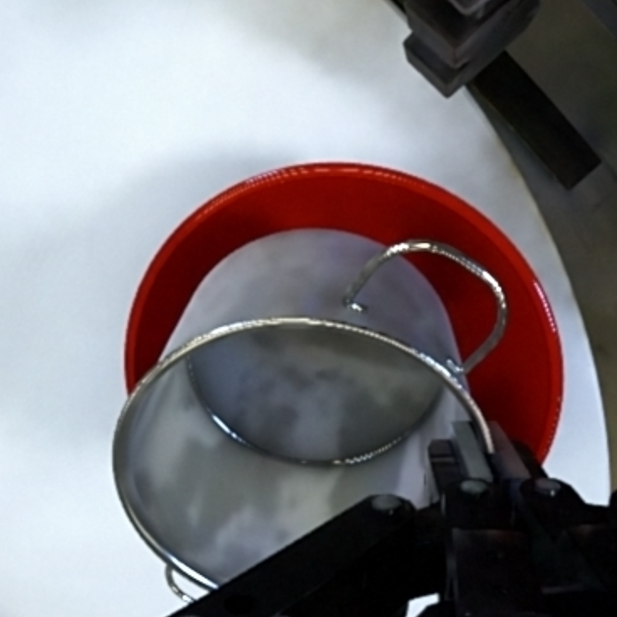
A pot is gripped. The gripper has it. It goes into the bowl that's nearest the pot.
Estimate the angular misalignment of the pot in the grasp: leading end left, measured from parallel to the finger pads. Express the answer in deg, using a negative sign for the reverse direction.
-1
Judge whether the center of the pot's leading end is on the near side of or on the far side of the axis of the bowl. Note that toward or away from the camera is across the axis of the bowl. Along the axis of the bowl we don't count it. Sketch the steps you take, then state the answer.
Leading end at [316, 357], bowl at [335, 396]
Gap along the axis ≈ 10.1 mm
Pushed straight in, it lands at [320, 347]
Its miss has a component of 40.4 px to the near side
Scale that way ≈ 2.66 px/mm
Offset = 40.4 / 2.66 = 15.2 mm
=> near side
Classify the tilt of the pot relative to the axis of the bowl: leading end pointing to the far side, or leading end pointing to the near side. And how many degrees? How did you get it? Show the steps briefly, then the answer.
If it were straight, the pot would be seen about 22° from end-on
It's seen about 29° from end-on
Its tail end leans 29 - 22 = 7° to the far side, so its leading end points to the near side
=> 7° to the near side
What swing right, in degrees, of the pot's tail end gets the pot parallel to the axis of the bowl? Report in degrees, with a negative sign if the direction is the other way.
-8
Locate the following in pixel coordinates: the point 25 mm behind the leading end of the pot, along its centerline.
[312, 399]
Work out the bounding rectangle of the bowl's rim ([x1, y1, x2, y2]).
[133, 178, 551, 568]
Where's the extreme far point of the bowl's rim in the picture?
[273, 554]
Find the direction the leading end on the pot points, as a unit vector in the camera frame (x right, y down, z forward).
[0.01, -0.52, 0.86]
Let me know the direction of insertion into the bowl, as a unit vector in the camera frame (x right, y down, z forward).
[0.10, -0.36, 0.93]
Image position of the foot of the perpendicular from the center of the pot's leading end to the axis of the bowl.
[331, 408]
